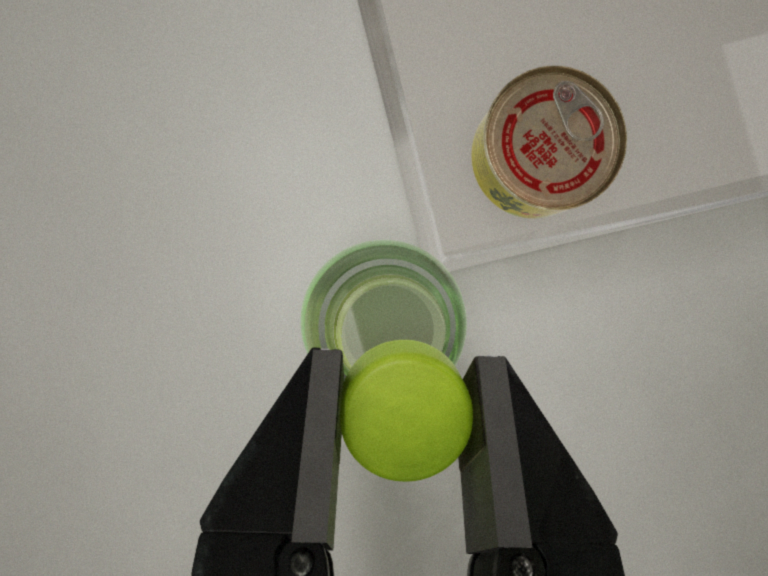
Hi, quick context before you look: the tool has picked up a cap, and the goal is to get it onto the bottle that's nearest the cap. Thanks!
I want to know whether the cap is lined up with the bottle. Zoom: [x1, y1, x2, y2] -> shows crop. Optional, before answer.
[210, 136, 650, 576]
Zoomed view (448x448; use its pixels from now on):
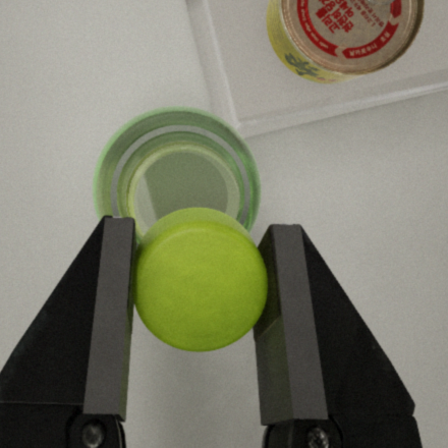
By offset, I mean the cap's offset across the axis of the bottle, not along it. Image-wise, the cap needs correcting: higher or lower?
Higher
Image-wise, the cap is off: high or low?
Low
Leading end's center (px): (196, 268)
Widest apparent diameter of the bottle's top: 106 px
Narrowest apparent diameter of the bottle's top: 105 px
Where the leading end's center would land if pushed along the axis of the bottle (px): (195, 266)
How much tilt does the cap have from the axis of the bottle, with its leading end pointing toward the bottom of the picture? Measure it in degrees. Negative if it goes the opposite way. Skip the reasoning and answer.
-8
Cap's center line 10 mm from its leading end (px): (200, 285)
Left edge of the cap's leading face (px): (133, 269)
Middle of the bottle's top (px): (186, 203)
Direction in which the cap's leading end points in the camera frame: [-0.03, -0.12, 0.99]
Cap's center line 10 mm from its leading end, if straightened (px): (200, 279)
